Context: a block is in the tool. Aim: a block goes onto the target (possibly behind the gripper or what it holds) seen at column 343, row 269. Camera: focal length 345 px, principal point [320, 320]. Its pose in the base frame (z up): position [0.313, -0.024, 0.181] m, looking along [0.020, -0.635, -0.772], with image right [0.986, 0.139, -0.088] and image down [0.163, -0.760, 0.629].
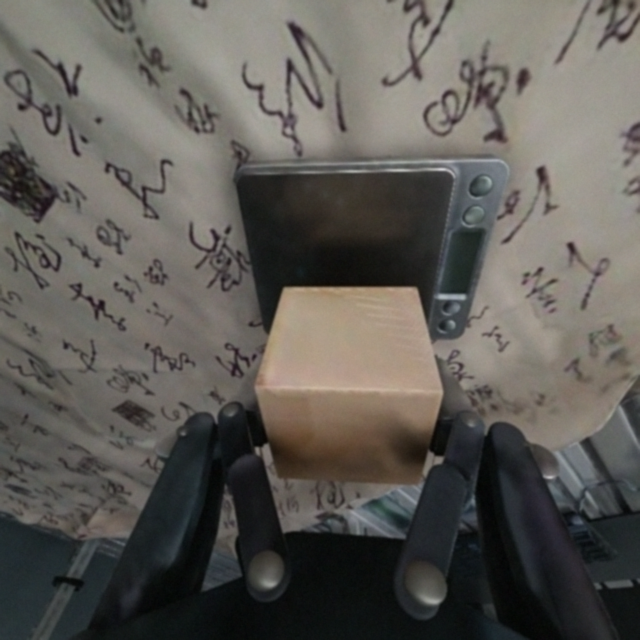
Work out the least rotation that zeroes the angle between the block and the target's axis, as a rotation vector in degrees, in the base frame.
[1, 0, 0]

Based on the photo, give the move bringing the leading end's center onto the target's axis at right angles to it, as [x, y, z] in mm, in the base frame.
[-7.5, 18.5, 0.0]

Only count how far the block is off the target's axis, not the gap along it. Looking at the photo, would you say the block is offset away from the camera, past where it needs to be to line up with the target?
Yes

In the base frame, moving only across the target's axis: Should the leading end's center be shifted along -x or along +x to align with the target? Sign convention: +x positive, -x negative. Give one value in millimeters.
-7.5

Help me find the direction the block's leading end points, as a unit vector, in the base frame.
[-0.01, -0.01, -1.00]

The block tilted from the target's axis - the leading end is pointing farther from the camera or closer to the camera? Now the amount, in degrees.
Farther, 1°

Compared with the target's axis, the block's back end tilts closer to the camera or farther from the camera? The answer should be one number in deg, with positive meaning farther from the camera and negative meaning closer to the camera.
-1
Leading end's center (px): [349, 336]
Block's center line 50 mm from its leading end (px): [347, 421]
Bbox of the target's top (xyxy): [232, 167, 459, 341]
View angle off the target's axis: 31°
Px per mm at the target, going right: 1.9
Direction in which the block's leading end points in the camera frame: [0.08, -0.62, 0.78]
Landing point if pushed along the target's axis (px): [350, 299]
